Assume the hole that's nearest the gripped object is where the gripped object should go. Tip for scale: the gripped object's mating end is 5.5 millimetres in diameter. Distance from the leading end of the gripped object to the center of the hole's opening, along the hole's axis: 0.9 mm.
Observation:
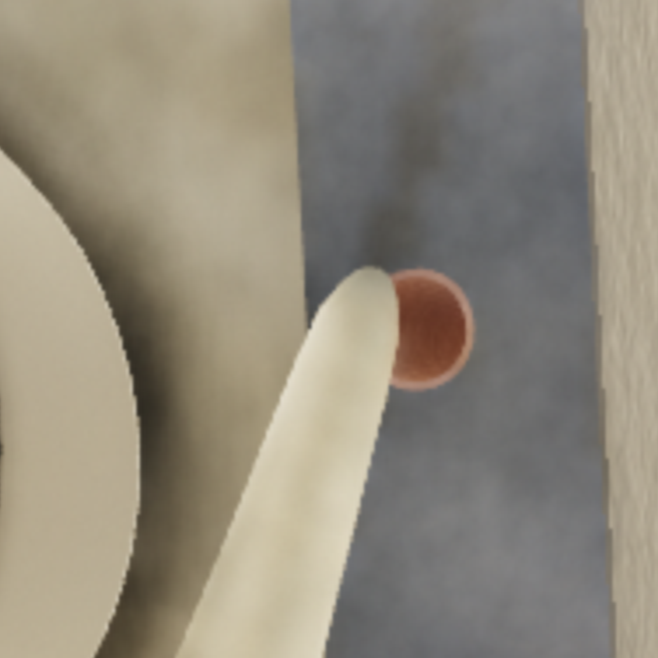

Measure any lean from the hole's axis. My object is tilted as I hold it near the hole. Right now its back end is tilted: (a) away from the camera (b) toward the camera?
b

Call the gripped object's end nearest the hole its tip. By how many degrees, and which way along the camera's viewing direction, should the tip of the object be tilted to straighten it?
18.4° toward the camera

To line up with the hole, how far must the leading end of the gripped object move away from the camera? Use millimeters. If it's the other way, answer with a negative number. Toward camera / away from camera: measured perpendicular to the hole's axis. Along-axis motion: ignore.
-3.2

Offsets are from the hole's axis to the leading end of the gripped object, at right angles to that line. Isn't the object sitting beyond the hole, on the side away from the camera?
Yes

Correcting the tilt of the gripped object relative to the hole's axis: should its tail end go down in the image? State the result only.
No

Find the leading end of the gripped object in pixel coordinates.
(372, 284)

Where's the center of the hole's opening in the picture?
(416, 329)

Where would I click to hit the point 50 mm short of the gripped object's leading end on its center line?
(313, 456)

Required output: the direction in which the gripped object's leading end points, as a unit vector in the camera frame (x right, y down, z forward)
[-0.07, -0.32, 0.94]

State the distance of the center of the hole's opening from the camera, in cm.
27.8 cm

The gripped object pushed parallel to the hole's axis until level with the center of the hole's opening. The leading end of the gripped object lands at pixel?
(376, 286)

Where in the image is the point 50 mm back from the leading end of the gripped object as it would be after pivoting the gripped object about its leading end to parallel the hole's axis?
(59, 209)
